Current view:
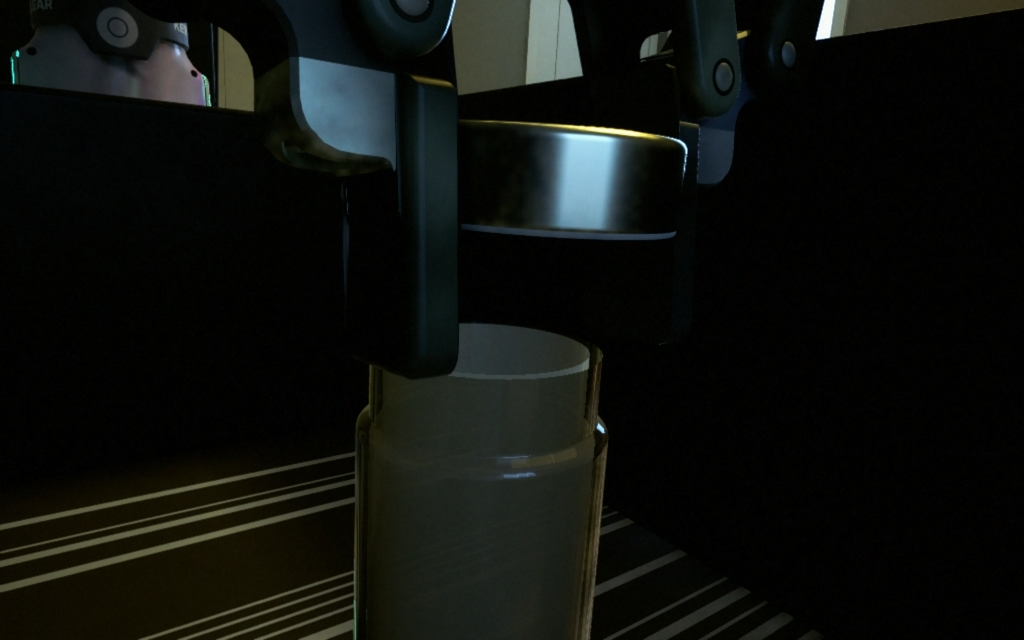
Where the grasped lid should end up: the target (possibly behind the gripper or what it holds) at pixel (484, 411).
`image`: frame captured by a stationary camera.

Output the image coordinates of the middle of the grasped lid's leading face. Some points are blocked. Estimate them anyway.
[533, 223]
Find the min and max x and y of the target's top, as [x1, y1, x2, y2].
[359, 376, 605, 462]
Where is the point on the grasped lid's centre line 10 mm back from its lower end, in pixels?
[538, 159]
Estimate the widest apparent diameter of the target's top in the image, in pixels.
246
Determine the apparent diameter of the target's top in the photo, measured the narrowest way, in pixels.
85
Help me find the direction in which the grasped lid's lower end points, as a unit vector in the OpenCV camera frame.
[-0.07, 0.97, 0.22]
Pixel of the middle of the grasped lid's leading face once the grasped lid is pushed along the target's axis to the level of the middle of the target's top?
[521, 422]
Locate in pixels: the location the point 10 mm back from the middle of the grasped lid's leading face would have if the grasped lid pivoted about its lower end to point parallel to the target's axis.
[538, 159]
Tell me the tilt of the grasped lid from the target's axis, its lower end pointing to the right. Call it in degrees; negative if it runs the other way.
0
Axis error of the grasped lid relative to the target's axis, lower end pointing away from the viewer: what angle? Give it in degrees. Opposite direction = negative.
1
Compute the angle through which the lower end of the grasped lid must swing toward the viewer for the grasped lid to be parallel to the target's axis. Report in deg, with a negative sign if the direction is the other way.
1
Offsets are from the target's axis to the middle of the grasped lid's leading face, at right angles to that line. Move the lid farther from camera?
Yes
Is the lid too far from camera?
No
